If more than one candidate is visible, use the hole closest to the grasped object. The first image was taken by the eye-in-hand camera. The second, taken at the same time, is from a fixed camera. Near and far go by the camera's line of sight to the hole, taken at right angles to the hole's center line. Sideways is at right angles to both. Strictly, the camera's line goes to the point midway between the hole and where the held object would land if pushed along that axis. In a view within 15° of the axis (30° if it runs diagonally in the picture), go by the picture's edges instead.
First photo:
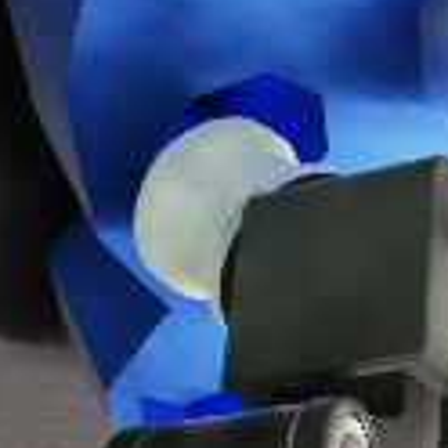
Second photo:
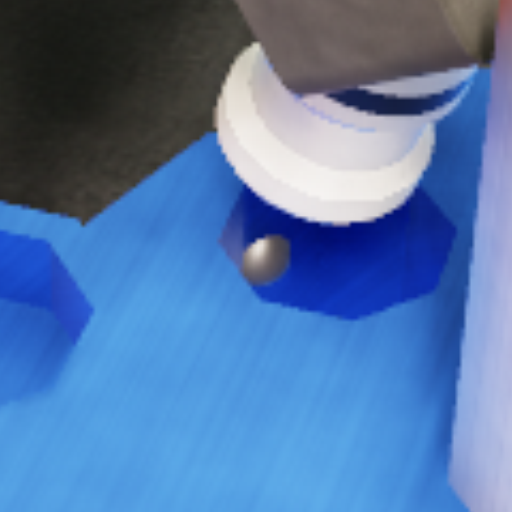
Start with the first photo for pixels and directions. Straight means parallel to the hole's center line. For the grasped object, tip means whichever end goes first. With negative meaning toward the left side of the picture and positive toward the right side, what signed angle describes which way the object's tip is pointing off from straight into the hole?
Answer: -17.0°
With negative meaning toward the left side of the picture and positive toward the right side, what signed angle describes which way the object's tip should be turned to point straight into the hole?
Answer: +17.0°
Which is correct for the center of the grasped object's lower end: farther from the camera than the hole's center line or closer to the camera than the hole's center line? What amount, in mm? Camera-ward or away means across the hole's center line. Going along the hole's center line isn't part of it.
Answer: 2.5 mm closer
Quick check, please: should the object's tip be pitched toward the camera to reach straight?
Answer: Yes
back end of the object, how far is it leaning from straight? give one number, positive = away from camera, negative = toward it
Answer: -3.8°
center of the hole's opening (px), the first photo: (243, 153)
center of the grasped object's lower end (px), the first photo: (204, 196)
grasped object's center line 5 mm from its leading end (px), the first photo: (233, 216)
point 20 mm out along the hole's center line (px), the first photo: (323, 279)
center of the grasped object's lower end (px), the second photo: (315, 146)
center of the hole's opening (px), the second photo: (339, 236)
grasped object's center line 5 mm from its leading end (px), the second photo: (332, 109)
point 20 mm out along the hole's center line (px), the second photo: (349, 48)
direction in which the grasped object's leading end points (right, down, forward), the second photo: [-0.32, 0.62, 0.72]
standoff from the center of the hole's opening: 4.9 mm
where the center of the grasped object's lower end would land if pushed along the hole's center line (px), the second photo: (313, 189)
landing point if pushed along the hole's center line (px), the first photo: (187, 167)
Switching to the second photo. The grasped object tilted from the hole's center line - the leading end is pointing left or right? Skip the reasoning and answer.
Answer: left
